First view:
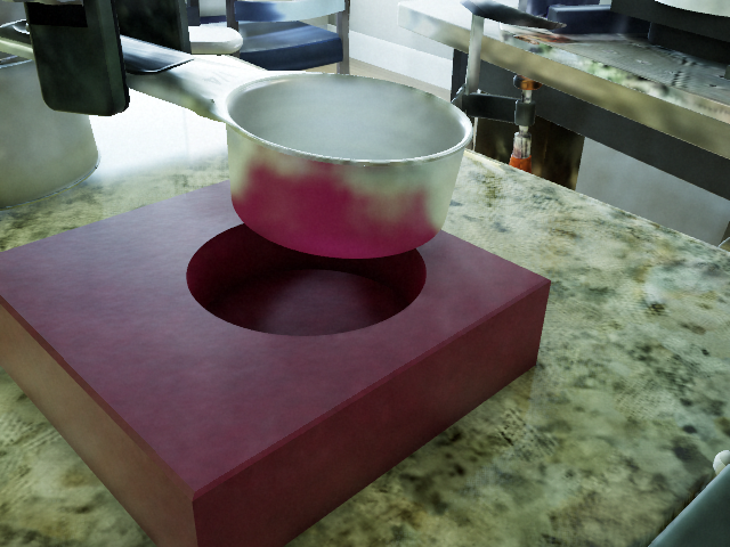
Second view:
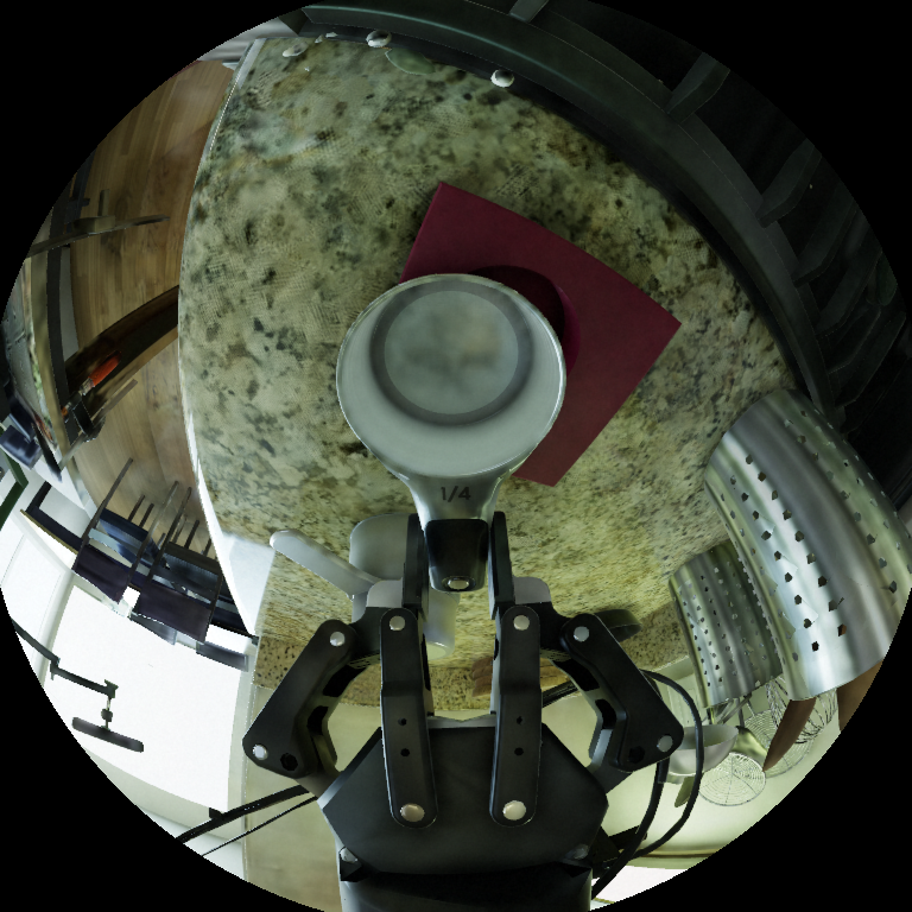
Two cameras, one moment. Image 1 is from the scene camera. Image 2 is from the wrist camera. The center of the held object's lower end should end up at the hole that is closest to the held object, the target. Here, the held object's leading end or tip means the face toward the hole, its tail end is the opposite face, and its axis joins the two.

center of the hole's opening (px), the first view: (307, 266)
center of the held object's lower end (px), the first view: (339, 208)
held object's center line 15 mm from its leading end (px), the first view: (344, 153)
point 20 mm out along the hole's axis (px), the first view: (306, 190)
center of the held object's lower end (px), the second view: (451, 356)
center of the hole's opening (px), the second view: (501, 346)
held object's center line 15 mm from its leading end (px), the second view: (451, 375)
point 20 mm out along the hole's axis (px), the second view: (511, 374)
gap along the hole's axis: 8.0 mm
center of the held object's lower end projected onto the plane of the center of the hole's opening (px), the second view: (450, 346)
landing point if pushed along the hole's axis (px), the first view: (338, 235)
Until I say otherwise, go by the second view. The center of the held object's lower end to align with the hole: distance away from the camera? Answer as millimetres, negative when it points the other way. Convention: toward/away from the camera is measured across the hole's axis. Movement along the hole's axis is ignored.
4.1
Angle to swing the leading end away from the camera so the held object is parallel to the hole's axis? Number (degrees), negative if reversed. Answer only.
-5
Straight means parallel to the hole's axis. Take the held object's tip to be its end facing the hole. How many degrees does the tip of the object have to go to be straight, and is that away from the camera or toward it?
5°, toward the camera
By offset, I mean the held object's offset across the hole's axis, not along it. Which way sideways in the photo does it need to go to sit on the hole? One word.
right
